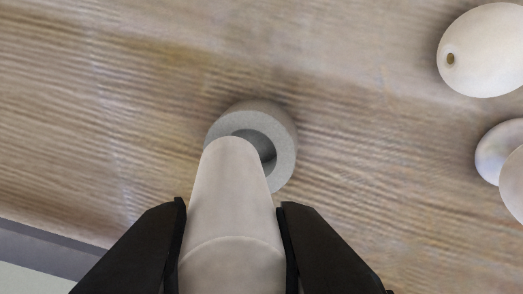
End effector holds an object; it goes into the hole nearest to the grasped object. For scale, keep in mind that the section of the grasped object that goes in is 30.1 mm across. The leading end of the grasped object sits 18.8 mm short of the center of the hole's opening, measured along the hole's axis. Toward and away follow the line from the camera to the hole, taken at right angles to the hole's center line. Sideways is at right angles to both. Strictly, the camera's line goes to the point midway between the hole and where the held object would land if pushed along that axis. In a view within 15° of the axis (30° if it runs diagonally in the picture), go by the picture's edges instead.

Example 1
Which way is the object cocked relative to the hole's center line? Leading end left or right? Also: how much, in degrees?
10 degrees left

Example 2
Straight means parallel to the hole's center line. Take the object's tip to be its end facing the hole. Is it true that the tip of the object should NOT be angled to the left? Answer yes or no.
yes

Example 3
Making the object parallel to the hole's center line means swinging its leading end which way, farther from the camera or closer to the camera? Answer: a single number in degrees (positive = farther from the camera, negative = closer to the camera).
-11

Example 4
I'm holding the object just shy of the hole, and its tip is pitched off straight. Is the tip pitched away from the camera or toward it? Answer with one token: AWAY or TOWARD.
AWAY
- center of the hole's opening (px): [248, 156]
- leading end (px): [230, 164]
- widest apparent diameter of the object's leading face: 60 px
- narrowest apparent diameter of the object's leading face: 56 px
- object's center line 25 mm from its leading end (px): [230, 184]
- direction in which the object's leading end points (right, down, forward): [-0.09, -0.28, 0.96]
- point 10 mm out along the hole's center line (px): [244, 163]
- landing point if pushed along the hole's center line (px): [238, 151]
